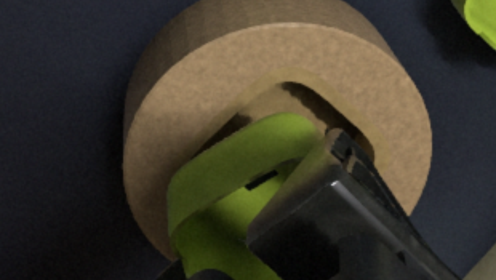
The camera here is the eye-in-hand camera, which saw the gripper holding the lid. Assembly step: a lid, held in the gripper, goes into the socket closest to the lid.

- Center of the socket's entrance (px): (280, 168)
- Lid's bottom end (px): (259, 175)
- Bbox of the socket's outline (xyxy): [186, 81, 373, 246]
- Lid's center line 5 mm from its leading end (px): (263, 188)
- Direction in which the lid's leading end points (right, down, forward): [-0.16, -0.60, 0.79]
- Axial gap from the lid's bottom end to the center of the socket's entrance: 13.0 mm
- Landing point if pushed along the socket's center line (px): (253, 150)
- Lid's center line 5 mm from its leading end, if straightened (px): (262, 185)
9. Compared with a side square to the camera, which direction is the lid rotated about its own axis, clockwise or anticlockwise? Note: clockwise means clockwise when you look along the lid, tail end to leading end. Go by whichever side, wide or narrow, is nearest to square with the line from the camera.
Anticlockwise
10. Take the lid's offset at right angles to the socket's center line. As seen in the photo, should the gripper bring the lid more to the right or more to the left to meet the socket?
It should bring it more to the right.
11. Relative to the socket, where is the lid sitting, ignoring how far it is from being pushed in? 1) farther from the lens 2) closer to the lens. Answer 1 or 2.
2
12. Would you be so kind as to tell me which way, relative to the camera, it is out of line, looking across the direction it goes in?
Toward the camera
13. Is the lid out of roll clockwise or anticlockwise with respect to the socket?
Clockwise
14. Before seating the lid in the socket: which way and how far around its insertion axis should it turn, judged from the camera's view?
counterclockwise 10°
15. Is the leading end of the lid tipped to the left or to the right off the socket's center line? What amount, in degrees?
0 degrees
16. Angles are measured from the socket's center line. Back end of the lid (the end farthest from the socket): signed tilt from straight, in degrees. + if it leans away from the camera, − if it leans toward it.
12°
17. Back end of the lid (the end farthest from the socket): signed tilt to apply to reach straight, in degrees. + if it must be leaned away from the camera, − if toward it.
-12°
